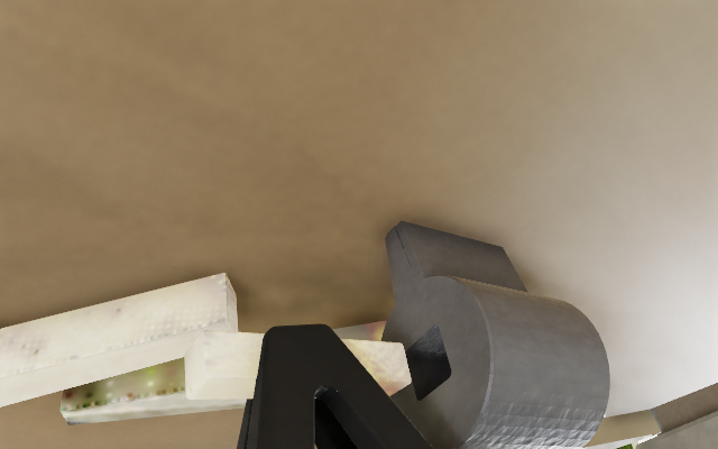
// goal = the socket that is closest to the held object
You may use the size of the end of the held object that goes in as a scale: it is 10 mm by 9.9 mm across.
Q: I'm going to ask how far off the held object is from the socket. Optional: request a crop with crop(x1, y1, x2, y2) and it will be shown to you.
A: crop(320, 279, 490, 449)
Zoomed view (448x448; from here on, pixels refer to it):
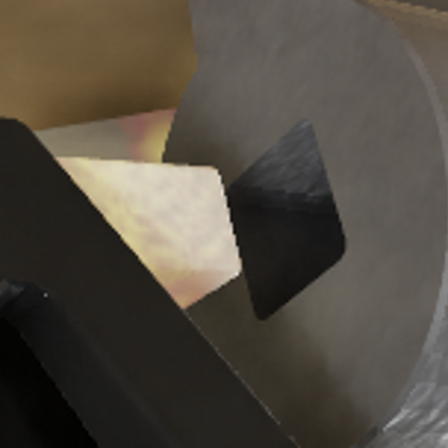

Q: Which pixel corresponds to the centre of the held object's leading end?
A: x=207, y=238

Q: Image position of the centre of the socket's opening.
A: x=283, y=219

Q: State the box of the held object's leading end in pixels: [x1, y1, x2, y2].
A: [171, 164, 247, 313]

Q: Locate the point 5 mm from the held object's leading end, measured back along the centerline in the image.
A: x=159, y=237

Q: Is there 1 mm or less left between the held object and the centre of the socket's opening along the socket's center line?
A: no

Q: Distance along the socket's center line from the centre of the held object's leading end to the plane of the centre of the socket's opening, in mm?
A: 7.0 mm

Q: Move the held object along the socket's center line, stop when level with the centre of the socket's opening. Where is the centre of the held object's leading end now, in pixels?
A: x=271, y=245

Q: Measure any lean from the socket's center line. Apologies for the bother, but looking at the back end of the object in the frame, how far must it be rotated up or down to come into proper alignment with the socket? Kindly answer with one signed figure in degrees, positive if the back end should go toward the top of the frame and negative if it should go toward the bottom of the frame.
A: +4°

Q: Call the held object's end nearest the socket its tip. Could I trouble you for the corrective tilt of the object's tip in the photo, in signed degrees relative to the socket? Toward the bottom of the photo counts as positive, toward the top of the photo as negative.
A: +4°

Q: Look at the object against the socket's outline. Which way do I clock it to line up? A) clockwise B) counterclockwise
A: B

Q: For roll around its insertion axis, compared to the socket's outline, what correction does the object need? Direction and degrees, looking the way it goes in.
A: Counterclockwise 4°

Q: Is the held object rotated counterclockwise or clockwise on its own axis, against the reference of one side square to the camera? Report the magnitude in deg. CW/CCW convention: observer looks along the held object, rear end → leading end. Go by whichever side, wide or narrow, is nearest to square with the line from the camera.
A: 24 degrees counterclockwise

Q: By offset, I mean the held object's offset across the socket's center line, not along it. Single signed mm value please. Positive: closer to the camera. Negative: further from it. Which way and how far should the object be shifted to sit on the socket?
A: 1.3
